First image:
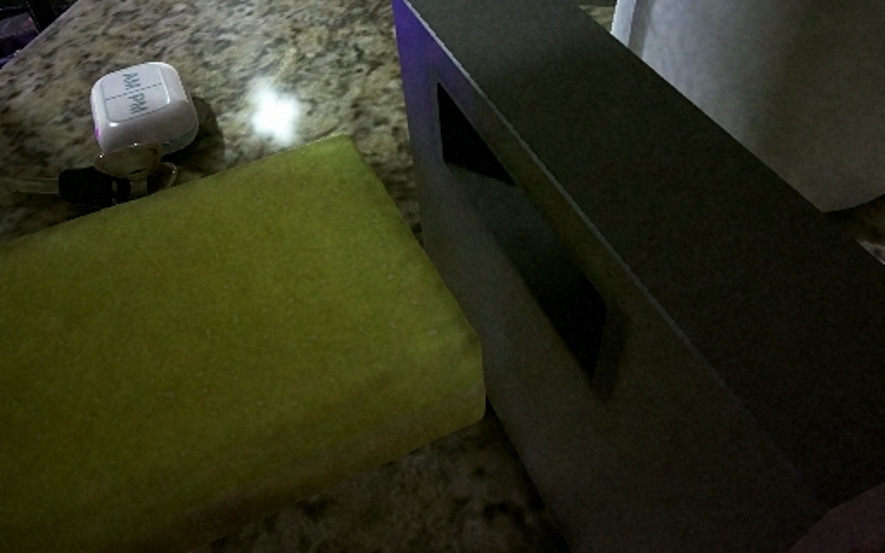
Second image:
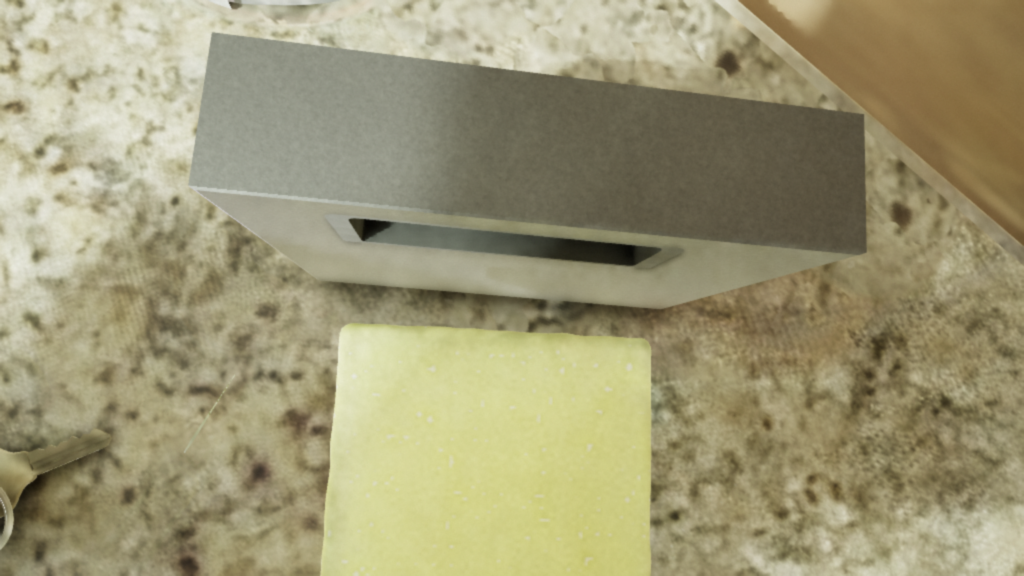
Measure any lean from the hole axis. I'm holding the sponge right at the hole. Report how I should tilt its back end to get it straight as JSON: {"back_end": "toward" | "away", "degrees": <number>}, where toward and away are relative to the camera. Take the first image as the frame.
{"back_end": "away", "degrees": 2}

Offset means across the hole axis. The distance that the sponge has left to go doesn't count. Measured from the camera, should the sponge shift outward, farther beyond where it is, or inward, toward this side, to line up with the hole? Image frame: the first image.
Inward

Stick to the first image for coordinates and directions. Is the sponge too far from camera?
Yes

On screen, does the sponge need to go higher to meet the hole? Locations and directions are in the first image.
Yes
